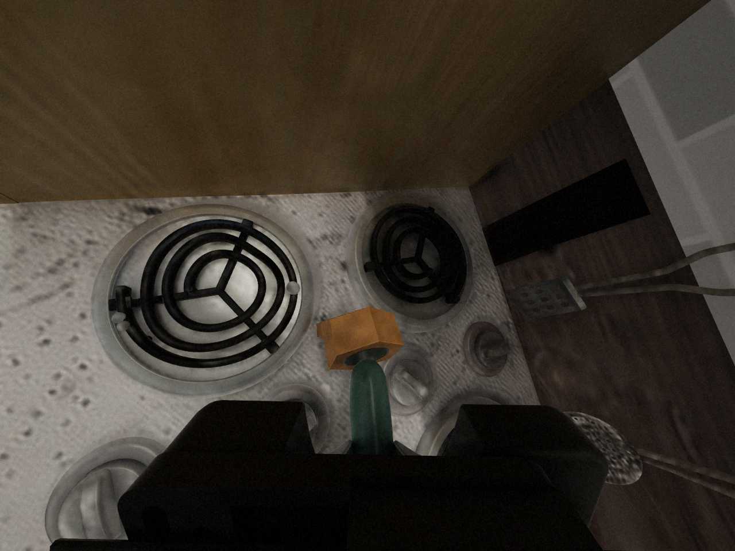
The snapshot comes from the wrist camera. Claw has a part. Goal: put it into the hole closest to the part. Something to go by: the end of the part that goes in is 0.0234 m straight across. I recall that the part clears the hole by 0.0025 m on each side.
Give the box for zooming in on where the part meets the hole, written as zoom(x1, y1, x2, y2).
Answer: zoom(310, 320, 470, 480)
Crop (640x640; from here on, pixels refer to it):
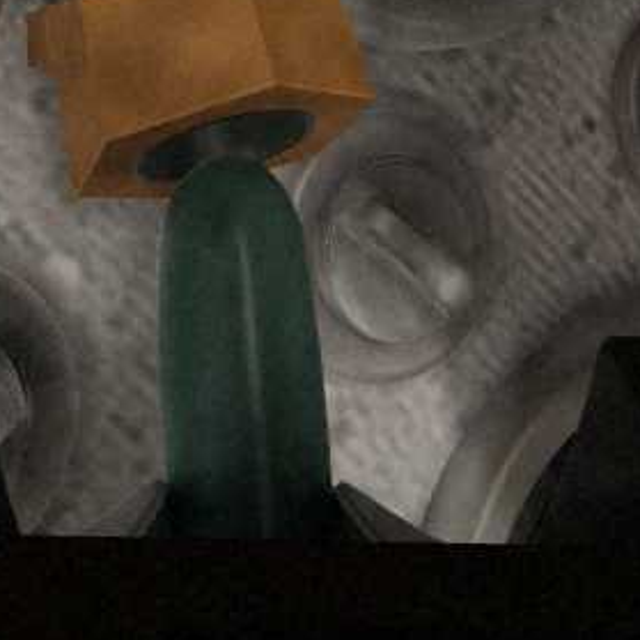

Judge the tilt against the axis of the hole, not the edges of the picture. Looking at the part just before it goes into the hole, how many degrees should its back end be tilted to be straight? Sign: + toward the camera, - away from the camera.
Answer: +6.0°

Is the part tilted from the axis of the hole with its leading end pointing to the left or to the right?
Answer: right

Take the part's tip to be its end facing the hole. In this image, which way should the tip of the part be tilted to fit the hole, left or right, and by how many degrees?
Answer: Left, 10.3 degrees

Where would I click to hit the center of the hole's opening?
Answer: (224, 148)

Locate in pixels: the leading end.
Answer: (225, 154)

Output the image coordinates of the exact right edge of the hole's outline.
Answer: (309, 124)

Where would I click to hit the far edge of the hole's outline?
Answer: (229, 171)

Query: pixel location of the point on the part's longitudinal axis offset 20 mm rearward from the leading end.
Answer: (235, 292)

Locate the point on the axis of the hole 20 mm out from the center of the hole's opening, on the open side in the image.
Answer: (257, 279)

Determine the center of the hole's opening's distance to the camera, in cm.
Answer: 16.7 cm

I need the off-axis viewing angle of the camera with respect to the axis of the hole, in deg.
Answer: 74.6

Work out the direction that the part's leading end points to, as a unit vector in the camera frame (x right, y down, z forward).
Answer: [-0.08, -0.88, 0.46]

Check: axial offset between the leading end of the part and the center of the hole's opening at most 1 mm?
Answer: yes

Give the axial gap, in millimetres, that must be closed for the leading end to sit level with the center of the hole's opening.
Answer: 0.9 mm

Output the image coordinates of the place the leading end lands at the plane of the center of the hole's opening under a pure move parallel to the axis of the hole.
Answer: (223, 149)
